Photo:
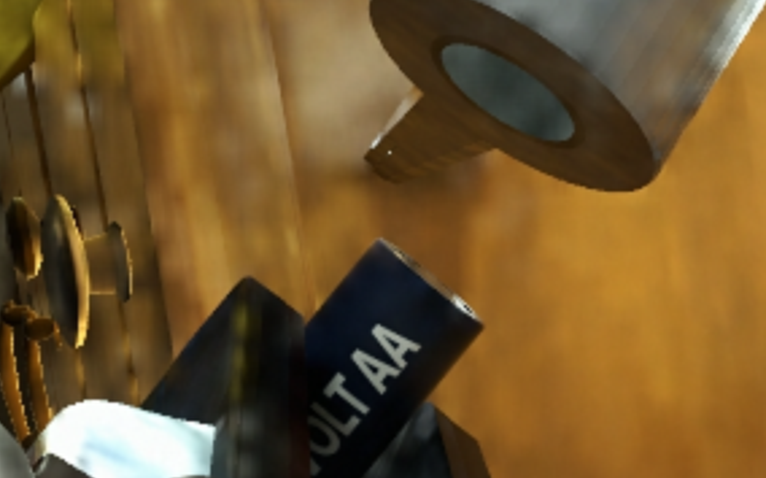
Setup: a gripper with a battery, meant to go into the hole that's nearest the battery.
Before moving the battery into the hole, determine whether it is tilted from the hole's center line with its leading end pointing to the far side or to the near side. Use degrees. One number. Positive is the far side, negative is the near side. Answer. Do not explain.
-15
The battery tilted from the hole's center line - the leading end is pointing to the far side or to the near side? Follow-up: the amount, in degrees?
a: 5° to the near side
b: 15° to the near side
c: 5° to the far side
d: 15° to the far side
b
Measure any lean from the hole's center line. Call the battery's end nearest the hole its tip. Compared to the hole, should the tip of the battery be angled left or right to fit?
Left.
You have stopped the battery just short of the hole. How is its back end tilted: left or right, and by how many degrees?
Left, 6°
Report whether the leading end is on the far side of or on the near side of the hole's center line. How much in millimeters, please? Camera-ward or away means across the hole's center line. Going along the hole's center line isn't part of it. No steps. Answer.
Far side, 5.4 mm
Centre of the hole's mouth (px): (506, 93)
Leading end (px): (433, 278)
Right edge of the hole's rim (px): (571, 136)
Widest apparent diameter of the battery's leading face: 141 px
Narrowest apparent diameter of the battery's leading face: 10 px
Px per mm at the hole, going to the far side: 3.6
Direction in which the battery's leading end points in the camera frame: [0.63, -0.77, -0.02]
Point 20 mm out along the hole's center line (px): (396, 257)
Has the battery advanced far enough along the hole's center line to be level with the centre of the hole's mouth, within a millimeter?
No
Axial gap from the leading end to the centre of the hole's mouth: 18.6 mm
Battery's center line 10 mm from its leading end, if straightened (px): (378, 362)
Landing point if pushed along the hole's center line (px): (530, 131)
